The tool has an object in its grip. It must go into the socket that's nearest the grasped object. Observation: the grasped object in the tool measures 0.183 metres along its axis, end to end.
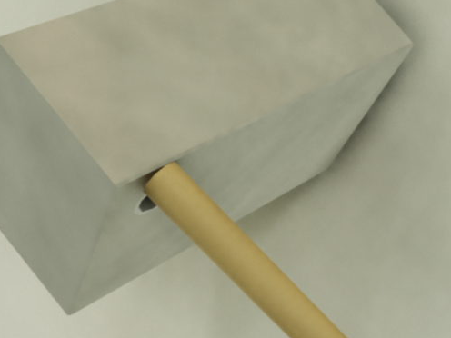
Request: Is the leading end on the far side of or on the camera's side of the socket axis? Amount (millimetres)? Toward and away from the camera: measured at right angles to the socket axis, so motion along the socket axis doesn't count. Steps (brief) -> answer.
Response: Leading end at [160, 177], socket at [158, 195]
Gap along the axis ≈ 0.5 mm
Pushed straight in, it lands at [157, 174]
Its miss has a component of 17.0 px towards the camera
Scale that way ≈ 2.13 px/mm
Offset = 17.0 / 2.13 = 8.0 mm
So: camera's side, 8.0 mm
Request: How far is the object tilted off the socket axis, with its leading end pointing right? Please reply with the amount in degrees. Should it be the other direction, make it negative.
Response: -5
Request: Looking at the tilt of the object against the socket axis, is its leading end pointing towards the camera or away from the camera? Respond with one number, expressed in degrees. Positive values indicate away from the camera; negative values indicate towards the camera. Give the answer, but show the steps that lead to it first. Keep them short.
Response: Leading end at [160, 177]
30 mm back along its center line: [300, 319]
If it were straight, that would be at [286, 330]
The difference has a component of 1.8 px away from the camera
At about 0.76 px/mm, that's 1.8 / 0.76 = 2.4 mm
Its rear end leans asin(2.4 / 30) = 5° that way, so its leading end points towards the camera
So: -5
